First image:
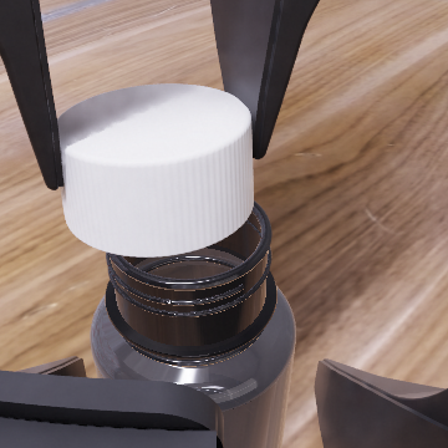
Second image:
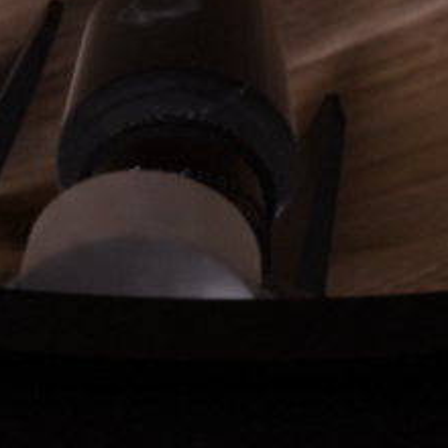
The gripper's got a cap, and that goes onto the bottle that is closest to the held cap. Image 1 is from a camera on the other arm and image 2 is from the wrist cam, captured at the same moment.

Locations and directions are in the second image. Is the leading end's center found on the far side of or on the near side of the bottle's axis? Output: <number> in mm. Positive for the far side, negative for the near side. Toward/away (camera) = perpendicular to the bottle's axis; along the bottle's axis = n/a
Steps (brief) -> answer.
The second image: leading end at x=142, y=264, bottle at x=170, y=268
The first image: leading end at x=158, y=203, bottle at x=187, y=226
Let g be the gap along the axis, d the offset away from the second image's camera, and s the offset to the right in the second image
s ≈ -4.5 mm
In the second image it looks -0.4 mm out along the axis: 0.67 g + 0.74 d + 0.01 s = -0.4
In the first image it looks 4.9 mm out along the axis: 0.78 g - 0.6 d + 0.16 s = 4.9
Solving: g = 4.0 mm, d = -4.1 mm
Answer: -4.1

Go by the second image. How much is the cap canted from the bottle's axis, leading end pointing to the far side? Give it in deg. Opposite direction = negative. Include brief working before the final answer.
If it were straight, the cap would be seen about 42° from end-on
It's seen about 36° from end-on
Its rear end leans 42 - 36 = 6° to the near side, so its leading end points to the far side
Answer: +6

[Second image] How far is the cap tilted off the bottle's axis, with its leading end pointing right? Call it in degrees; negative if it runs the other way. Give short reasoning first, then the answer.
Leading end at x=142, y=264
10 mm back along its center line: x=139, y=300
If it were straight, that would be at x=138, y=305
The difference has a component of 0.1 px right
At about 6.62 px/mm, that's 0.1 / 6.62 = 0.0 mm
Its rear end leans asin(0.0 / 10) = 0° that way
Answer: 0
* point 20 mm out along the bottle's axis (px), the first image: x=183, y=139
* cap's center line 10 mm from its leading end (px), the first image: x=154, y=157
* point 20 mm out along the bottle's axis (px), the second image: x=165, y=351
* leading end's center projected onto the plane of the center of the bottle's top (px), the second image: x=144, y=249
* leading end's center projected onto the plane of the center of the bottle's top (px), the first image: x=160, y=219
